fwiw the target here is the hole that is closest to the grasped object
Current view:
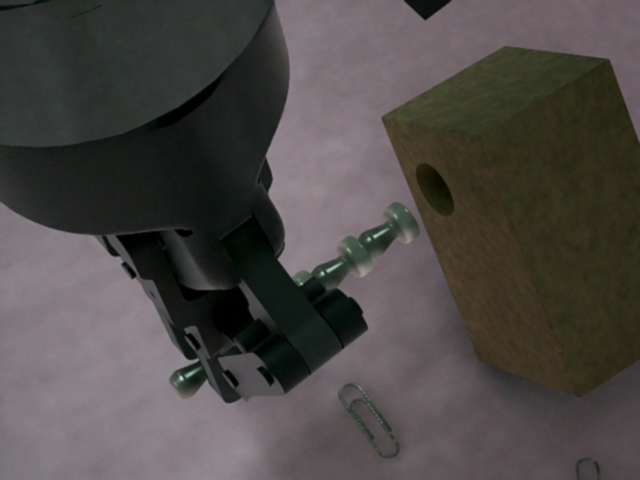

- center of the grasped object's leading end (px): [408, 217]
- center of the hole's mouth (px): [434, 189]
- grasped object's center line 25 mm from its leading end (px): [338, 269]
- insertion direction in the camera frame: [0.81, -0.48, 0.35]
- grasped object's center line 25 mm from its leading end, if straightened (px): [335, 260]
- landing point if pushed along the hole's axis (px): [447, 194]
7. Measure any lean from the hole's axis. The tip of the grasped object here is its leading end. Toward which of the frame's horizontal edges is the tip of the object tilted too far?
Toward the top edge
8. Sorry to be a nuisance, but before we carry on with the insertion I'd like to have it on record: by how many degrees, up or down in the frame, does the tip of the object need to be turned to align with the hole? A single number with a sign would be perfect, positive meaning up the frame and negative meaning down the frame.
-6°
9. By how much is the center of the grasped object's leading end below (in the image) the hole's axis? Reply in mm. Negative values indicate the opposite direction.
2.8
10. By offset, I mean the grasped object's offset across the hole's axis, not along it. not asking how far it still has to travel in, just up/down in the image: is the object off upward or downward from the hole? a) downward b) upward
a
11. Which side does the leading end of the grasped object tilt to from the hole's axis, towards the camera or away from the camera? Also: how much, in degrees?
6° towards
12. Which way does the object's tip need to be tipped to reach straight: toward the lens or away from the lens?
Away from the lens, by 6°.
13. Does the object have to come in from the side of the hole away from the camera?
No
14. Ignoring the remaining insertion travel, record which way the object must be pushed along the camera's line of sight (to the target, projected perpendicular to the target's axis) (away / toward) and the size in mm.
Away, 6.1 mm
